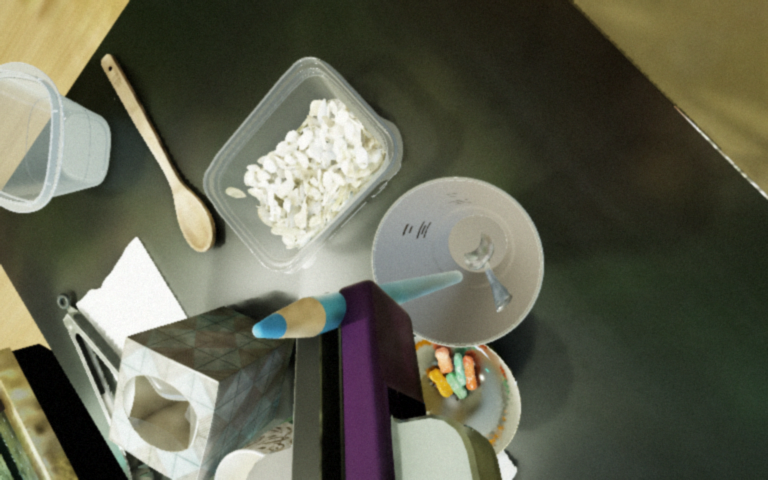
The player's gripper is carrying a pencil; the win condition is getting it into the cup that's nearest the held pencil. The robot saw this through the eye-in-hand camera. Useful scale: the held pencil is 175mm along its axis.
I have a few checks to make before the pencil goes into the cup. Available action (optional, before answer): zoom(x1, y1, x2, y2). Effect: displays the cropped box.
zoom(320, 40, 710, 430)
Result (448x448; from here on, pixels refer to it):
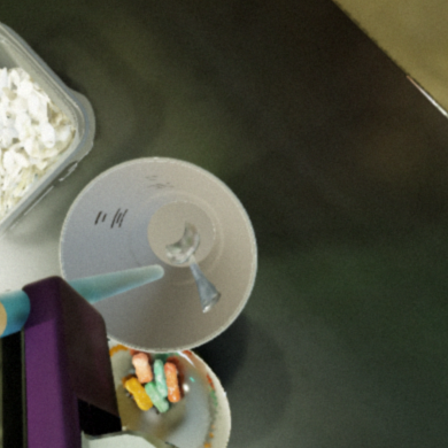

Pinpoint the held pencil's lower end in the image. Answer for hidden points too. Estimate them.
(157, 271)

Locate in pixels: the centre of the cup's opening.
(151, 256)

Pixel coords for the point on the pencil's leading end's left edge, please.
(150, 271)

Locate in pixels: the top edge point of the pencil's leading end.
(157, 264)

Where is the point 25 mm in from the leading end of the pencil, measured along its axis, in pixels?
(148, 274)

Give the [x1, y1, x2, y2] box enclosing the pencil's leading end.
[150, 264, 164, 278]

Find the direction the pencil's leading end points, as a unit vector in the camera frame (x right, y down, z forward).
[0.34, 0.04, 0.94]

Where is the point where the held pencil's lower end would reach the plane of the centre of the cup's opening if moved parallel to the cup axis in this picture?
(158, 270)

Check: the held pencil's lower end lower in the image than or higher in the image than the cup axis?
lower

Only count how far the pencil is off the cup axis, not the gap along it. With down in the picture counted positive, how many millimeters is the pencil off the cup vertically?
7.0 mm

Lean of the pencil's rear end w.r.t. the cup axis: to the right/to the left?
left

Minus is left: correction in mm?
-3.4 mm

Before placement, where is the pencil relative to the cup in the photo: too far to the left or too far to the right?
It's too far to the right.

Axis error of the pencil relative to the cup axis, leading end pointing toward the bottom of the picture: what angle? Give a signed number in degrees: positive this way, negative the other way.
6

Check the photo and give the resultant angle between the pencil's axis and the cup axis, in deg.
6
